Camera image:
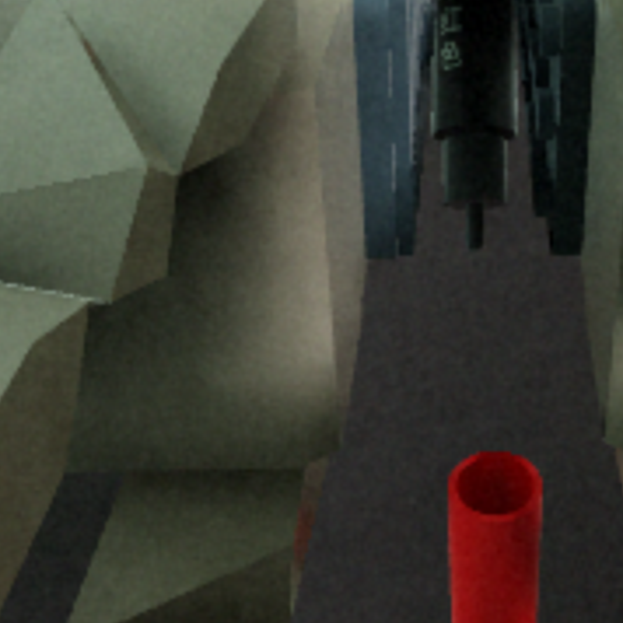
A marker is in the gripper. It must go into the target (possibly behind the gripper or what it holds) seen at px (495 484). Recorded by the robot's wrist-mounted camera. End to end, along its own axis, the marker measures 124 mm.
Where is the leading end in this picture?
[474, 252]

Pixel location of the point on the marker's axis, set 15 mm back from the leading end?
[474, 105]

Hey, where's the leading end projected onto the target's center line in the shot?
[496, 261]

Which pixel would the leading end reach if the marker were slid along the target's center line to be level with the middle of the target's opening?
[473, 471]

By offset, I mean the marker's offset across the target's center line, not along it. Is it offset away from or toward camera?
Away

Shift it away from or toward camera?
Toward

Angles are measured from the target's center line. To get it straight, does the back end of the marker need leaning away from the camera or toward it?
Toward the camera
